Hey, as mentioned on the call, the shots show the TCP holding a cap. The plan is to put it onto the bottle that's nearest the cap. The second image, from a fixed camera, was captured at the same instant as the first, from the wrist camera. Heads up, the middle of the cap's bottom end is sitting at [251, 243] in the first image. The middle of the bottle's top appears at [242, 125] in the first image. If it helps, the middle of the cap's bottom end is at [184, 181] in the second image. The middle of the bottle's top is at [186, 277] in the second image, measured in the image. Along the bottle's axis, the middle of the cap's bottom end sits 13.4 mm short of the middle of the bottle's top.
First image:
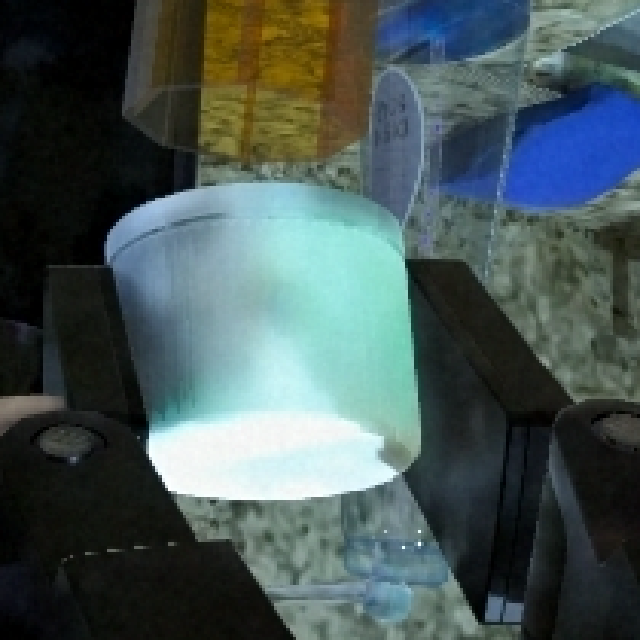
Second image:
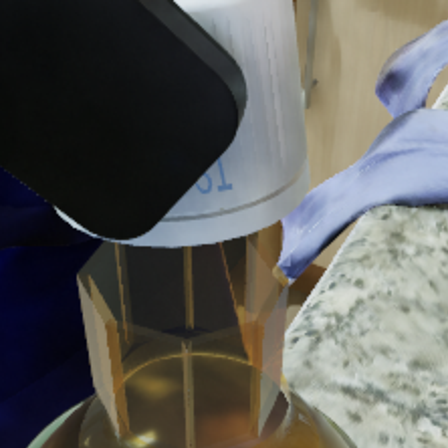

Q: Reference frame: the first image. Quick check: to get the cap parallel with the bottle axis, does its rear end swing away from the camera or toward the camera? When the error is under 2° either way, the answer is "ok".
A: Away
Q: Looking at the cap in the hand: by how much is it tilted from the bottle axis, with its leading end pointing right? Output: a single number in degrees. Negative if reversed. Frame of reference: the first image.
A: -7
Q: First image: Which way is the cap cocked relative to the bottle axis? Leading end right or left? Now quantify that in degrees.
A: 7° left
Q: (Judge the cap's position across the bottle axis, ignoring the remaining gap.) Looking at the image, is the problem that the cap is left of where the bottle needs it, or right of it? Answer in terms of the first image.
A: It's right of it.
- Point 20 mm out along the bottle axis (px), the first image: [223, 300]
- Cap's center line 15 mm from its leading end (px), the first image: [255, 374]
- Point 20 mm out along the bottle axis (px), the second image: [181, 144]
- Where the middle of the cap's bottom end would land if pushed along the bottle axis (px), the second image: [187, 266]
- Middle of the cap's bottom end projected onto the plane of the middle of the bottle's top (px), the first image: [263, 127]
